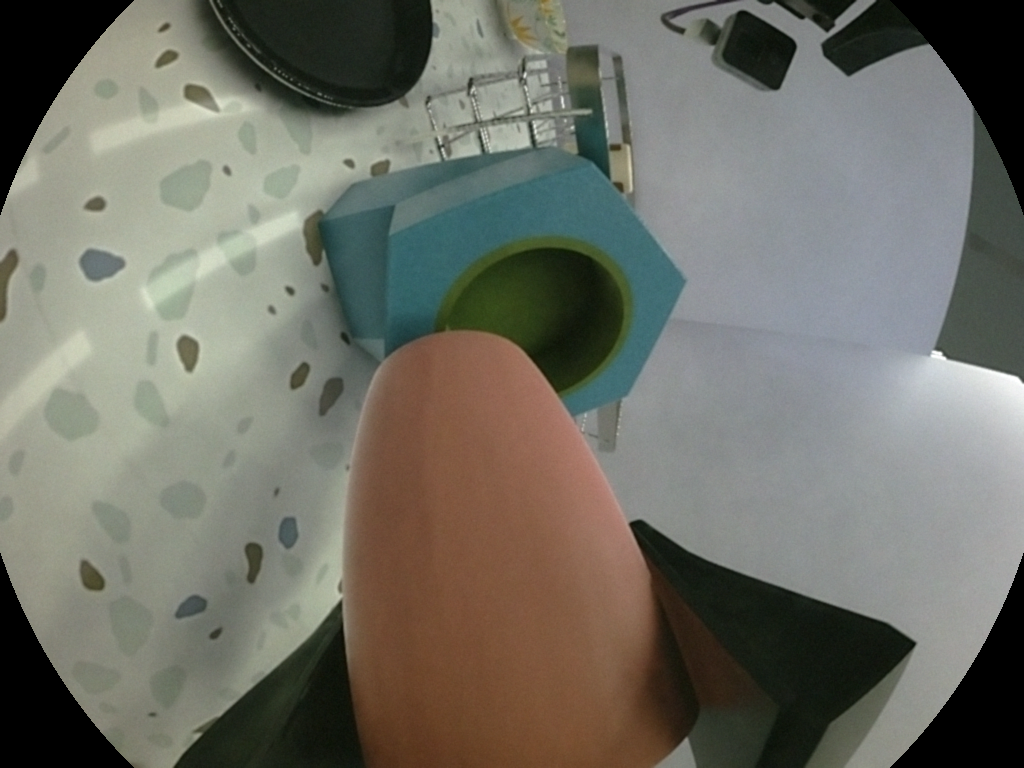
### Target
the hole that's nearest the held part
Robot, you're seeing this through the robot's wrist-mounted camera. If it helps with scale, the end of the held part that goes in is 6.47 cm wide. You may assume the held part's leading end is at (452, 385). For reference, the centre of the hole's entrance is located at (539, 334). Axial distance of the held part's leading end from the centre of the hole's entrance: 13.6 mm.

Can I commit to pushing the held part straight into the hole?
No. Swing the held part's tail end 11° closer to the camera, pivoting on its leading end. Move the held part 33 mm right. Then push it straight in.
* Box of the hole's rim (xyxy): [446, 247, 623, 400]
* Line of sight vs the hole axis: 39°
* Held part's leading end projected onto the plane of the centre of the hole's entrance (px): (448, 359)
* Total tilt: 11°
